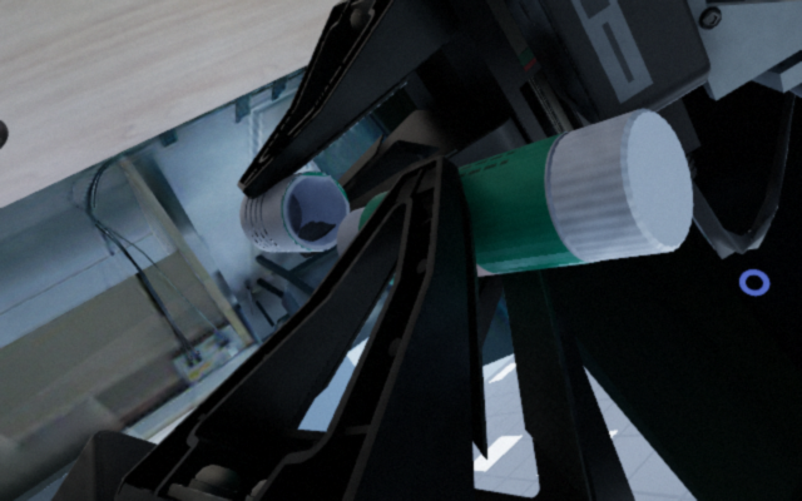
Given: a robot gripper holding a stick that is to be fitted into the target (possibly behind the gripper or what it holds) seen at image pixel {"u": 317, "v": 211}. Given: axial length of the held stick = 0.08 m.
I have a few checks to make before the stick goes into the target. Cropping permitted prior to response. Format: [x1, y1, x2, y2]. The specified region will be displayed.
[200, 30, 620, 450]
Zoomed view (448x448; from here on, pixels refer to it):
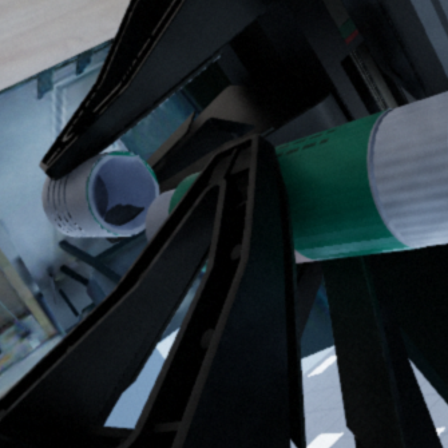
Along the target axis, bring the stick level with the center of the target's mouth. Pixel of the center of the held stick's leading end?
[123, 230]
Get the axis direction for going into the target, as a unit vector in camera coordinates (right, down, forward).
[-0.65, 0.00, 0.76]
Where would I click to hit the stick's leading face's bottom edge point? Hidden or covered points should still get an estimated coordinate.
[183, 268]
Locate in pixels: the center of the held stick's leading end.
[178, 229]
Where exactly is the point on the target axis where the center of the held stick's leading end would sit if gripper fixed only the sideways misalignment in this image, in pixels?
[180, 187]
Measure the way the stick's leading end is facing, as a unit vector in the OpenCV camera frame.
[-0.64, 0.13, 0.76]
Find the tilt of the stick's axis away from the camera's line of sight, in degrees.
37
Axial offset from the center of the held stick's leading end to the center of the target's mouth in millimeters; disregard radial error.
25.7 mm
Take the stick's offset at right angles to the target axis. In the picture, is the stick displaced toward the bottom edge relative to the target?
Yes
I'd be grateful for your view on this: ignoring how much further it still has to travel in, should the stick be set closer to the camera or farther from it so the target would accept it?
farther
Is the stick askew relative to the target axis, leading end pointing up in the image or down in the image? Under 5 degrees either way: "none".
Down
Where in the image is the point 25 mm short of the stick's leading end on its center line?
[245, 214]
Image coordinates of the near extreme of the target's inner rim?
[92, 194]
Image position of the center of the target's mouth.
[125, 193]
